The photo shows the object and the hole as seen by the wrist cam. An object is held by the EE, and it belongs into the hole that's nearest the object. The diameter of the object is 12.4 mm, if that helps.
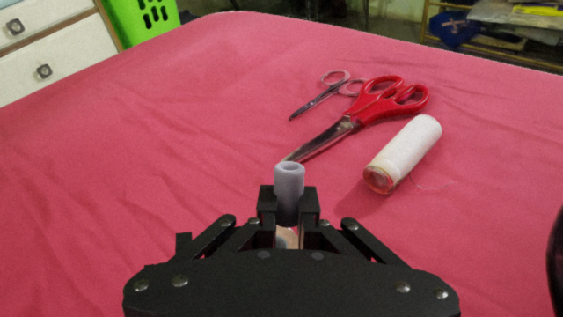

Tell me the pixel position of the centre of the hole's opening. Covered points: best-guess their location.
(271, 248)
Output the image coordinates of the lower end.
(287, 220)
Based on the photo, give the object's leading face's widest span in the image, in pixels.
29
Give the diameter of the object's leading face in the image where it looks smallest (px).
15
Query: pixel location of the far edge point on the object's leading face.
(284, 213)
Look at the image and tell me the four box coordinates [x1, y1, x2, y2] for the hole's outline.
[257, 236, 285, 260]
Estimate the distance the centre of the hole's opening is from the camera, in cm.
18.3 cm
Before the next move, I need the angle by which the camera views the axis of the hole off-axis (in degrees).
39
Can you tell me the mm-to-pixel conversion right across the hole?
2.2
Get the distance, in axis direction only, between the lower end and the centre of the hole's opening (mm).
18
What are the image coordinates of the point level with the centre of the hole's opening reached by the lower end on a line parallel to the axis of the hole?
(292, 247)
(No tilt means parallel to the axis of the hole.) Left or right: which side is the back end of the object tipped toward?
Right
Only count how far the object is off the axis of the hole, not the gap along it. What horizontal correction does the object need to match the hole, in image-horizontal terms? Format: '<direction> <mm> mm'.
left 9 mm
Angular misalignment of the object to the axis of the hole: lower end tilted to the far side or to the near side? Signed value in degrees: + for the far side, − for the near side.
-16
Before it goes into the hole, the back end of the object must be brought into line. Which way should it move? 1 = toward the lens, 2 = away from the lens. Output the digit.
1
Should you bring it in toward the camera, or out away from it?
Out away from it
